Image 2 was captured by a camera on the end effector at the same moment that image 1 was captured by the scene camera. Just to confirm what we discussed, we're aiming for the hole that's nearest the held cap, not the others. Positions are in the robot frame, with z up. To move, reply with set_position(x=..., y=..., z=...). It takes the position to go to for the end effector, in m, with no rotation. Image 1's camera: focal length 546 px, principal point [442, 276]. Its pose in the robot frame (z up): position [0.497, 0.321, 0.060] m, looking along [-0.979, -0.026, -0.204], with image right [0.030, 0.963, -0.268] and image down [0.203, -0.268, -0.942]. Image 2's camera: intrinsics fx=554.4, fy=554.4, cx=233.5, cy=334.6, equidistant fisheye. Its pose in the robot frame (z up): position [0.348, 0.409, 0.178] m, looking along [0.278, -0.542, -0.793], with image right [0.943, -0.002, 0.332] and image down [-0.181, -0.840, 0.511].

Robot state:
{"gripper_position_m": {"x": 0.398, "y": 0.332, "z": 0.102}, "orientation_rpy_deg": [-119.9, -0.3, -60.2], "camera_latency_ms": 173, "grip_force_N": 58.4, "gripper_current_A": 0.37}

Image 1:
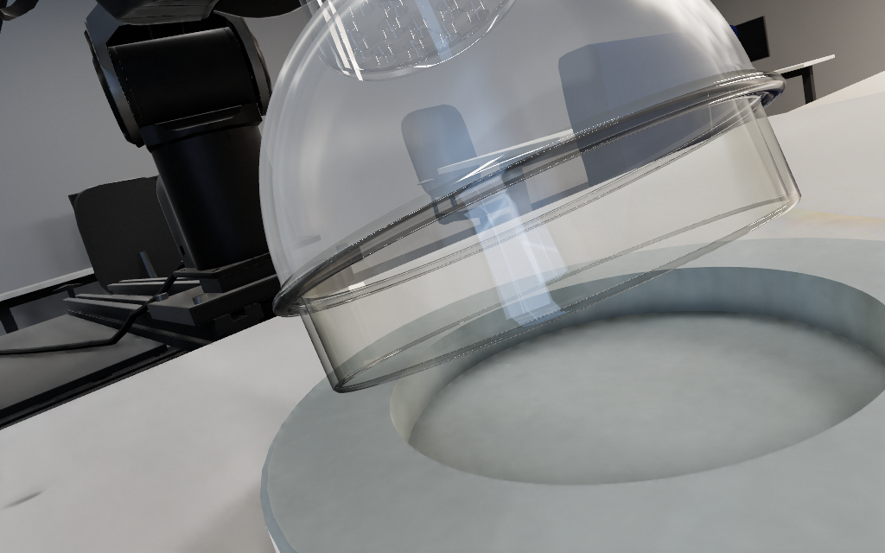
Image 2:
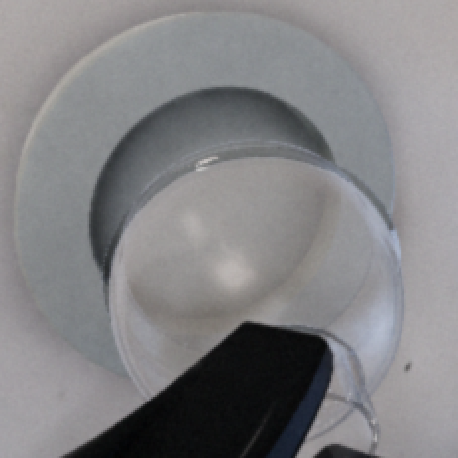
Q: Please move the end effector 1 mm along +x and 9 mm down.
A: set_position(x=0.399, y=0.332, z=0.093)
